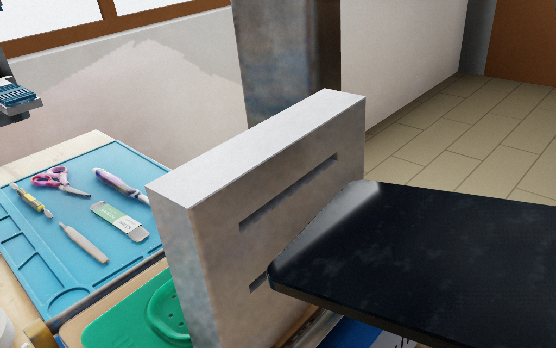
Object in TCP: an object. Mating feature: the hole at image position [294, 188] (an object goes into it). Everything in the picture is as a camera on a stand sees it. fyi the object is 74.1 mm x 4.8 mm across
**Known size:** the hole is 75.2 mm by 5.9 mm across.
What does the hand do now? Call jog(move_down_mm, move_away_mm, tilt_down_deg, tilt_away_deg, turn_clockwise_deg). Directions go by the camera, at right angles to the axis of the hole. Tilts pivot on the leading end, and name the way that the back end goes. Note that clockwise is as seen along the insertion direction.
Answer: jog(-11.2, 17.2, 10, 1, -1)

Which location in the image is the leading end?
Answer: (313, 223)

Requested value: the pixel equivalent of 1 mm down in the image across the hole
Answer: 2.1

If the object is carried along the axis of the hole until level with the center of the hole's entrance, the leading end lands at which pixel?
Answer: (265, 202)

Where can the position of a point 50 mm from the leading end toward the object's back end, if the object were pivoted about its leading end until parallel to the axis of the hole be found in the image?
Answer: (431, 276)

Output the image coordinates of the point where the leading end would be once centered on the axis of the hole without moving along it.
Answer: (340, 206)
